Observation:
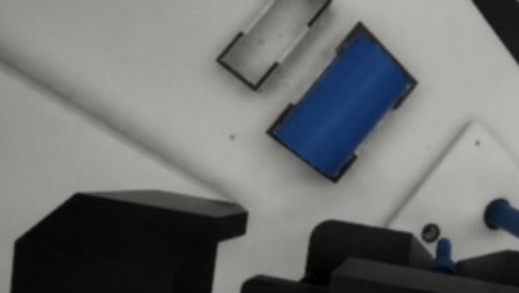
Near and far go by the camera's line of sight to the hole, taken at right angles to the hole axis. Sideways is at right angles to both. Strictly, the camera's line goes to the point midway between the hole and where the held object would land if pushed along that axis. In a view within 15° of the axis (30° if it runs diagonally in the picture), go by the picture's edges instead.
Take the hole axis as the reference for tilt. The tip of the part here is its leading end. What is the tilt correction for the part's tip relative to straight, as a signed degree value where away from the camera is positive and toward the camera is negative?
-14°

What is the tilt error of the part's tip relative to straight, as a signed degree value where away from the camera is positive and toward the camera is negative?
+14°

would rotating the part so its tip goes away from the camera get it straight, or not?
no

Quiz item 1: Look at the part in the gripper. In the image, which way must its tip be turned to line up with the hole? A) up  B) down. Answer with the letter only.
B

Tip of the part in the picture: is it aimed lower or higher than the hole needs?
higher
